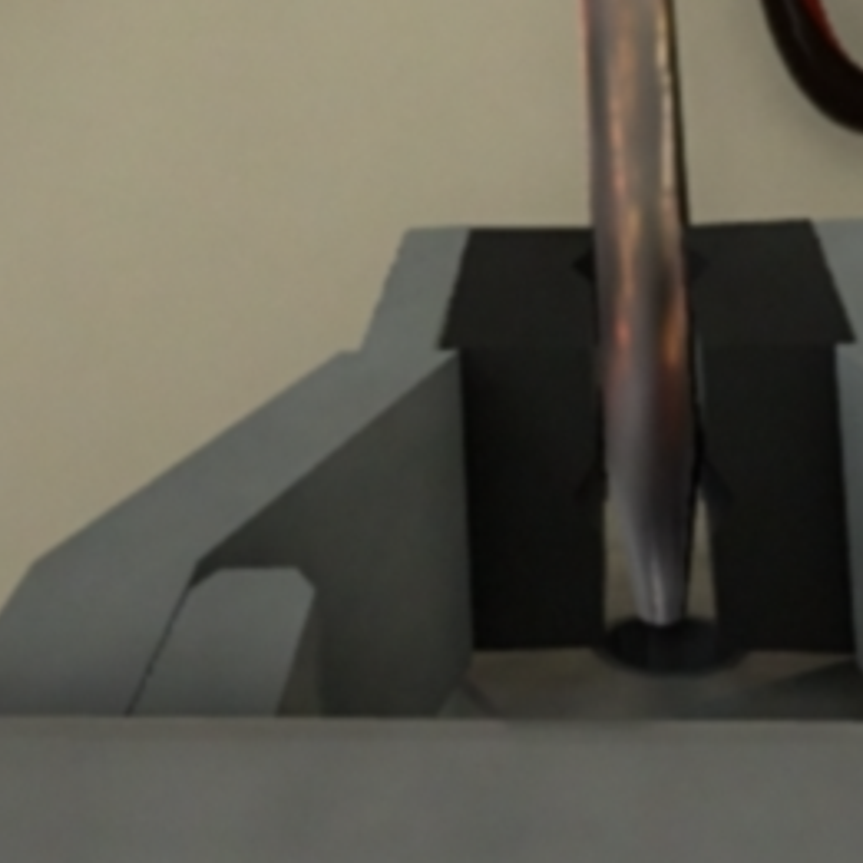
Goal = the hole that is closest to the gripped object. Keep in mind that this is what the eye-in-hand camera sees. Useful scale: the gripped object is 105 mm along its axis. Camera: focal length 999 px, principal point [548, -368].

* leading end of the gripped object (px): [662, 610]
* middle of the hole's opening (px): [668, 642]
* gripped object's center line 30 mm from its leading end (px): [632, 132]
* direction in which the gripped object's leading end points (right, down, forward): [0.04, 0.93, -0.36]
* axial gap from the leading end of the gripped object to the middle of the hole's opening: 1.5 mm
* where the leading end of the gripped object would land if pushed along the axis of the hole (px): [663, 640]
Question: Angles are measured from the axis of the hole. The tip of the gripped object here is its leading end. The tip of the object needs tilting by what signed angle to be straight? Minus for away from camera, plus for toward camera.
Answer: +8°
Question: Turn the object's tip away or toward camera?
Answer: toward
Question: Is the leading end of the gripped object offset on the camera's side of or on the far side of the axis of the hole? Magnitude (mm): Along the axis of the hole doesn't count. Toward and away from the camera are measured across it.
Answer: far side, 0.4 mm
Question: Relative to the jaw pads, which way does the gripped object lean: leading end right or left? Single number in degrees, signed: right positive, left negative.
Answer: 0
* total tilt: 8°
